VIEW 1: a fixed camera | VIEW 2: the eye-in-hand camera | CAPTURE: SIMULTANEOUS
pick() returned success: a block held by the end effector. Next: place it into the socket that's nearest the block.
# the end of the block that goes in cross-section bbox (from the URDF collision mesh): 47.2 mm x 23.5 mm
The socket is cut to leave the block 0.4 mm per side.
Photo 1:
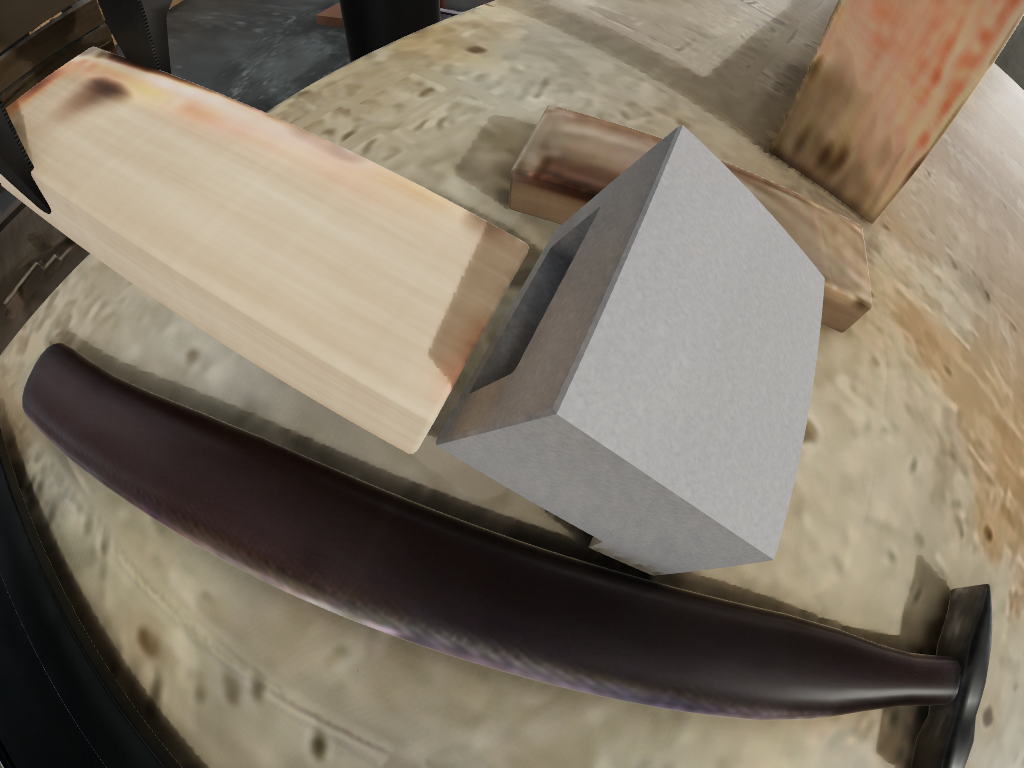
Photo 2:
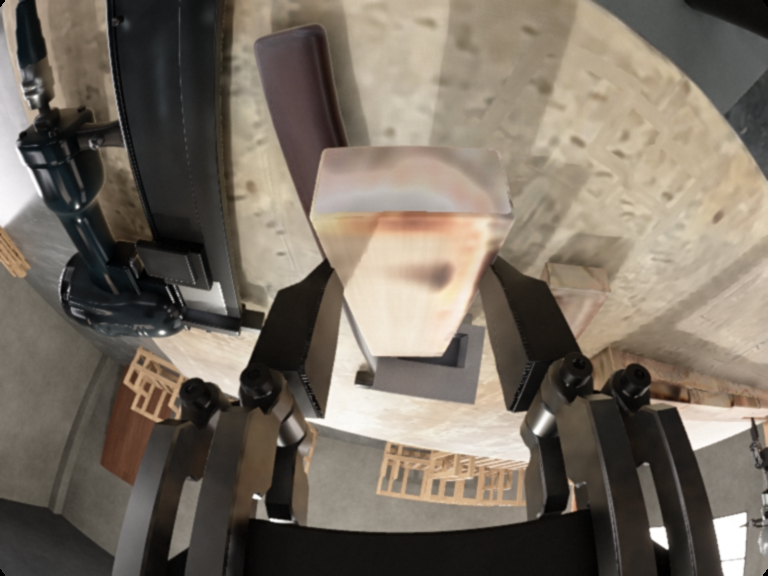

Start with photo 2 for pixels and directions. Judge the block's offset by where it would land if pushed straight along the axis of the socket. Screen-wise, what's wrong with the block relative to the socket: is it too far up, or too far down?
It's too far up on the screen.
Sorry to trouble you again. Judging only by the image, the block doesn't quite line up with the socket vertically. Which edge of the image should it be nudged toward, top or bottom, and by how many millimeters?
Bottom, 5 mm
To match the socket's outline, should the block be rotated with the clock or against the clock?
with
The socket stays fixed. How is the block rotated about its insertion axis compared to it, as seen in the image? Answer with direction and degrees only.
counterclockwise 8.6 degrees
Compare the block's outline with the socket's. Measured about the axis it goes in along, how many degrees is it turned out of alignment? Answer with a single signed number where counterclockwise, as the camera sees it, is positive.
+8.6 degrees
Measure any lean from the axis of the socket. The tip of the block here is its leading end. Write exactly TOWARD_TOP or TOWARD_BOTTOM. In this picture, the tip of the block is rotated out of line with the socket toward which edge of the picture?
TOWARD_BOTTOM
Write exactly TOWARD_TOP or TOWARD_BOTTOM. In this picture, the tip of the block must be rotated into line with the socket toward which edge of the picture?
TOWARD_TOP
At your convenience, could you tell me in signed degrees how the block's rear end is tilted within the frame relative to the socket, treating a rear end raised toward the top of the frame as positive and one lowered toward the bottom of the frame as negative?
+9.9°
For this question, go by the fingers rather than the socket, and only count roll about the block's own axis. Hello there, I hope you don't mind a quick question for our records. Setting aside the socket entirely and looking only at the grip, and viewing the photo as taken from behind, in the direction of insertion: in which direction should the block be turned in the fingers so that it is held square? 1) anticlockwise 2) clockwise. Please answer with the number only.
1
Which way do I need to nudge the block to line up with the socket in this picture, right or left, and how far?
Right, 18 mm
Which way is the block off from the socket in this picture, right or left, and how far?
Left, 18 mm
